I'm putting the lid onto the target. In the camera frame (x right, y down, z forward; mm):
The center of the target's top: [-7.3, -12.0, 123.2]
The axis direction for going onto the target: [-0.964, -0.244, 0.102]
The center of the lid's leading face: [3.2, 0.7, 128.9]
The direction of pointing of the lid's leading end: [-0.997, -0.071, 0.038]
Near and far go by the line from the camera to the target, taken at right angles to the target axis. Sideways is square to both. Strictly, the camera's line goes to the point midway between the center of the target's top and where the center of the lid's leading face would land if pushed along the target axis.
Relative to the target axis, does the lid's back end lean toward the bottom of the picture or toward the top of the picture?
Up
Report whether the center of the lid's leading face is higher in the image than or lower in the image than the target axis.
Lower
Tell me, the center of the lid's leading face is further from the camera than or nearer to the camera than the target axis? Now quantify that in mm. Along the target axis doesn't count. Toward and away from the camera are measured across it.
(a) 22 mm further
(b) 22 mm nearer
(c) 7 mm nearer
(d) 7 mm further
d
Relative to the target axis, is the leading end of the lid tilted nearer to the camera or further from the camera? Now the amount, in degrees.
Nearer, 4°
